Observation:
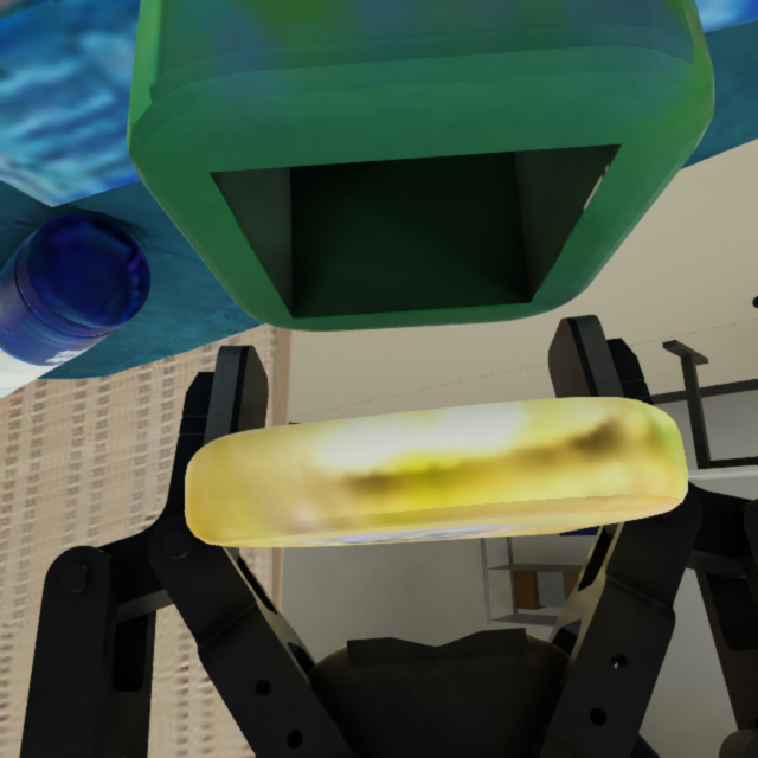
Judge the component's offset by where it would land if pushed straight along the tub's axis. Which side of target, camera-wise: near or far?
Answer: Far.

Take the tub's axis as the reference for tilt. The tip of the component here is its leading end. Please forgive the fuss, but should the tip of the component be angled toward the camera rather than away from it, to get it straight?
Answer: Yes

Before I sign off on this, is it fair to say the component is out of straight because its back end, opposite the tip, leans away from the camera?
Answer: No

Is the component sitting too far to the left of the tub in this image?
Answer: Yes

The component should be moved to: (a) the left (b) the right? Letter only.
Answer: b
